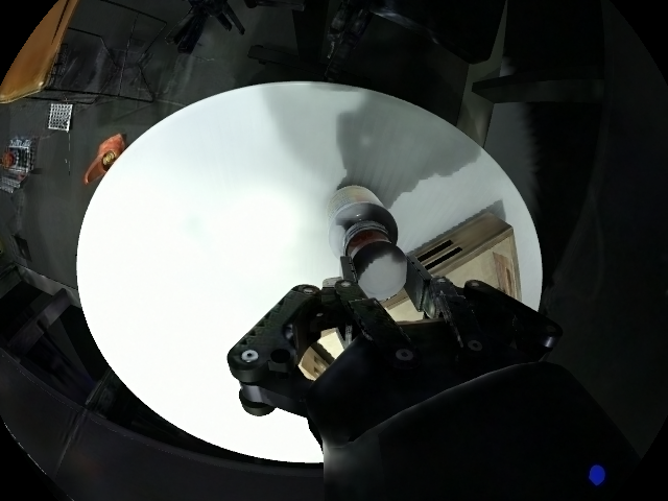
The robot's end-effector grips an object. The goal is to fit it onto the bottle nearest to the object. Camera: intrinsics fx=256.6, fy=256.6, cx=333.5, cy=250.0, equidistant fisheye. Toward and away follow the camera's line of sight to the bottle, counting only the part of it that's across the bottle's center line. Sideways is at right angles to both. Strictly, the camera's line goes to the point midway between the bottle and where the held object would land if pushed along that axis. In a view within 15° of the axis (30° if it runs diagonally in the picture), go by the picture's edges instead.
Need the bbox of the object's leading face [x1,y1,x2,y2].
[347, 238, 403, 295]
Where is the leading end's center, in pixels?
(376, 267)
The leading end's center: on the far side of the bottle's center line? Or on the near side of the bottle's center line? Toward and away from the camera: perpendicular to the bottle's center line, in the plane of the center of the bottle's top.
Far side
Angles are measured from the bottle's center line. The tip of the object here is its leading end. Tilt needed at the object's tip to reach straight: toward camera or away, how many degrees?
Toward, 16.0°
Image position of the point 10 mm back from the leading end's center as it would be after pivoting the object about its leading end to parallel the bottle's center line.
(379, 275)
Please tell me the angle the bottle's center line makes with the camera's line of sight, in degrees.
28.9
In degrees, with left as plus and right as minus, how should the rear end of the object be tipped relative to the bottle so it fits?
+6.7°
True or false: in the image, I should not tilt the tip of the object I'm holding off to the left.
True
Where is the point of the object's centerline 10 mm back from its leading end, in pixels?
(379, 271)
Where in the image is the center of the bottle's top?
(370, 252)
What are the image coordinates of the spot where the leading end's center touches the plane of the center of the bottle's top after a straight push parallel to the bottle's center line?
(373, 261)
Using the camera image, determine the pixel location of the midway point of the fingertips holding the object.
(376, 269)
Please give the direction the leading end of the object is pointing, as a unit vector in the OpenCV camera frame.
[-0.05, -0.15, 0.99]
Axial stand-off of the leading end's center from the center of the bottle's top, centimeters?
1.0 cm
